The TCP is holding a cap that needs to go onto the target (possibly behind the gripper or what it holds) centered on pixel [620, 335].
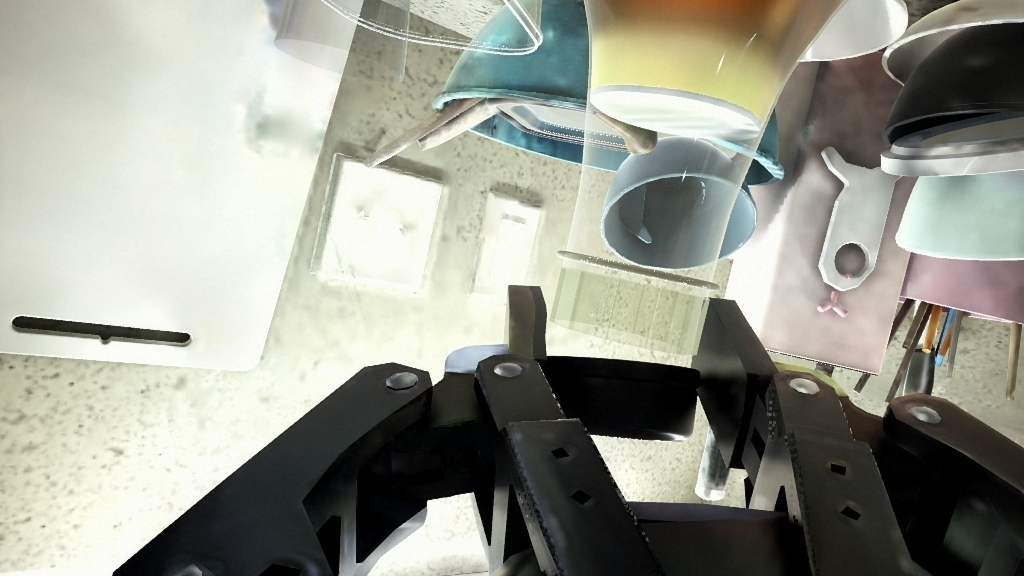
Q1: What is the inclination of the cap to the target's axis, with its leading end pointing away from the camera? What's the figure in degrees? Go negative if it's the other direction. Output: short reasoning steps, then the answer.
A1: Leading end at (613, 364)
10 mm back along its center line: (610, 407)
If it were straight, that would be at (603, 406)
The difference has a component of 1.5 px nearer to the camera
At about 0.79 px/mm, that's 1.5 / 0.79 = 1.9 mm
Its tail end leans asin(1.9 / 10) = 11° that way, so its leading end points further from the camera
=> 11
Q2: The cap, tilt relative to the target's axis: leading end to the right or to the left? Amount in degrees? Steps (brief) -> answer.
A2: Leading end at (613, 364)
10 mm back along its center line: (610, 407)
If it were straight, that would be at (603, 406)
The difference has a component of 6.9 px to the right
At about 4.36 px/mm, that's 6.9 / 4.36 = 1.6 mm
Its tail end leans asin(1.6 / 10) = 9° that way, so its leading end points to the left
=> 9° left
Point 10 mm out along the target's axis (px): (610, 377)
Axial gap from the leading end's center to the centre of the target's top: 6.9 mm
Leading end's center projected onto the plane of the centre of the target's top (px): (620, 335)
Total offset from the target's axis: 0.3 mm
